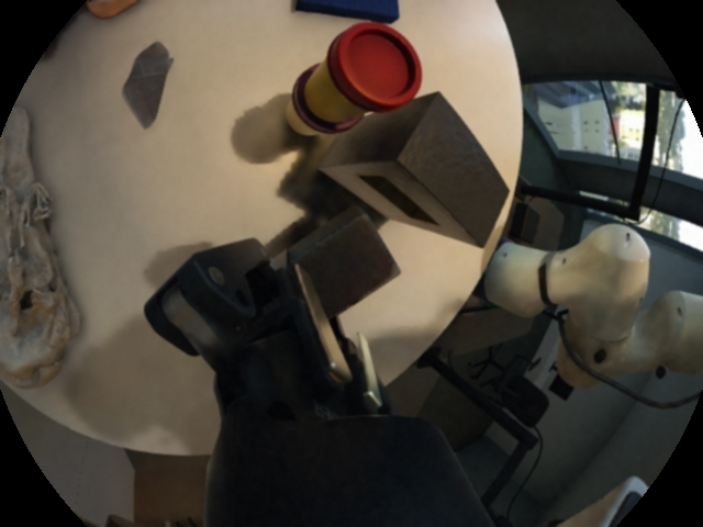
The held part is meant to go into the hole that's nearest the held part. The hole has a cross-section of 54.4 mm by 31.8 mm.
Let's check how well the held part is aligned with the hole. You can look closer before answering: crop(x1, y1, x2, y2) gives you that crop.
crop(230, 150, 550, 470)
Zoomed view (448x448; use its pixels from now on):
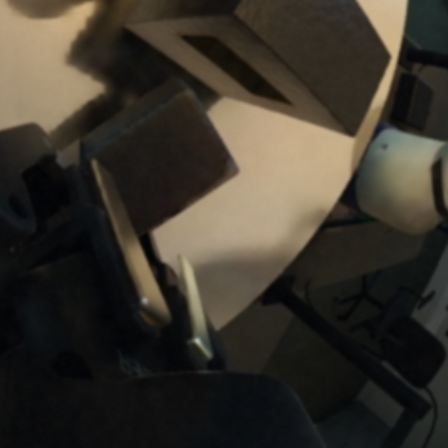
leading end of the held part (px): [209, 122]
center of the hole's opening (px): [236, 69]
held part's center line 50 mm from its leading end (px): [122, 181]
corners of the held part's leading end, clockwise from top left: [176, 73], [191, 85], [242, 172], [223, 150]
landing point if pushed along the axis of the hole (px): [237, 74]
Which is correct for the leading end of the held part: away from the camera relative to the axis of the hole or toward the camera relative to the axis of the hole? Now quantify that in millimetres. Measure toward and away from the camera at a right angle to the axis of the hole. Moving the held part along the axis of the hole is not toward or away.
Unclear from this view: somewhere between 0.0 mm and 13.0 mm away. A closer look or another angle would help.
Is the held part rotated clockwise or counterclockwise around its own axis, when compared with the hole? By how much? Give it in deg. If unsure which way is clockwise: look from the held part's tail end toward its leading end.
counterclockwise, 7 deg
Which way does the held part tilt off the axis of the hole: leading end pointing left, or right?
right
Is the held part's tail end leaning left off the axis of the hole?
yes
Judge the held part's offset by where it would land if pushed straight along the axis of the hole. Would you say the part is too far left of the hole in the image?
No
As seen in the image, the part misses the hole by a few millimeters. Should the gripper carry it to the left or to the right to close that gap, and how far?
To the left, 1.4 mm
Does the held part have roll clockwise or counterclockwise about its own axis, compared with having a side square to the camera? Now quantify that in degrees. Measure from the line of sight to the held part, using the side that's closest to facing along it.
clockwise, 25 deg
